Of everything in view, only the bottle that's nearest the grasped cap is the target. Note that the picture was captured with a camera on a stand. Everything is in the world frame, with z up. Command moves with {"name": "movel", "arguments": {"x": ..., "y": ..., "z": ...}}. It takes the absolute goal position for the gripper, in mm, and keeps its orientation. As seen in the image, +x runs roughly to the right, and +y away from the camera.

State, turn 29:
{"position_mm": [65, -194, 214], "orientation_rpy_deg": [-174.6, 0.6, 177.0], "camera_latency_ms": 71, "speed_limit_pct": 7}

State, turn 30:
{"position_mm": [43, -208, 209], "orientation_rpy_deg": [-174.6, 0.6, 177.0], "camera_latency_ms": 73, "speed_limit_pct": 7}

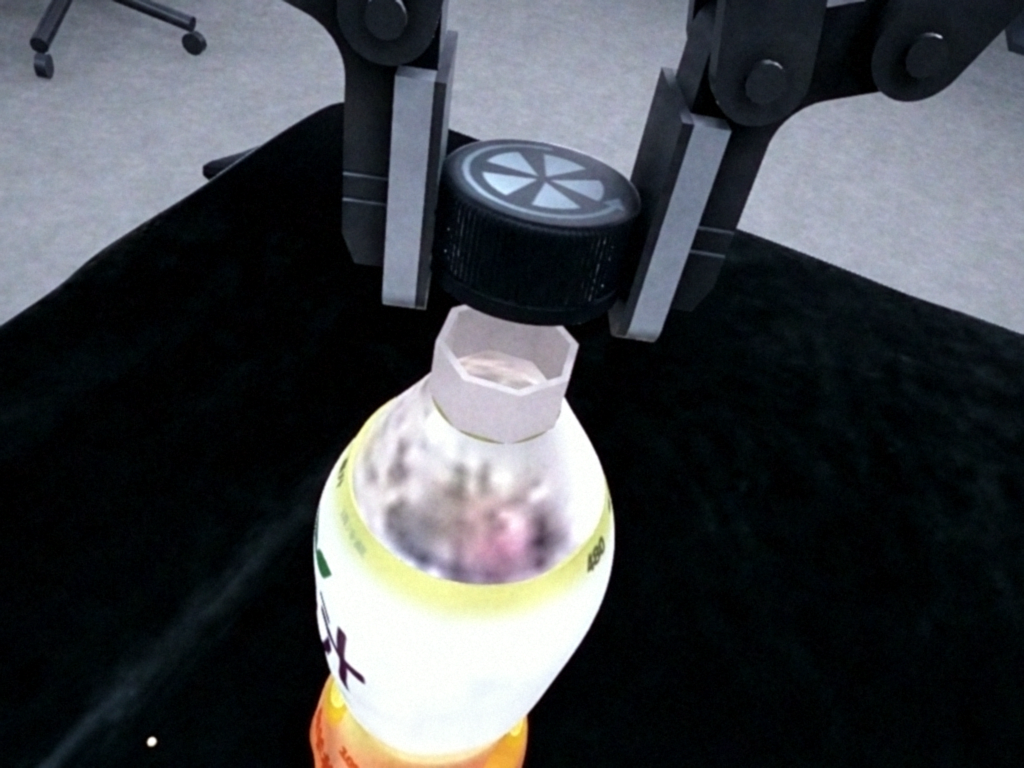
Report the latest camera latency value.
73 ms

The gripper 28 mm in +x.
{"name": "movel", "arguments": {"x": 71, "y": -208, "z": 209}}

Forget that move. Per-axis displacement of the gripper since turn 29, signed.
[-22, -14, -5]

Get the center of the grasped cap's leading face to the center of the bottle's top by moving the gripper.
{"name": "movel", "arguments": {"x": 43, "y": -208, "z": 193}}
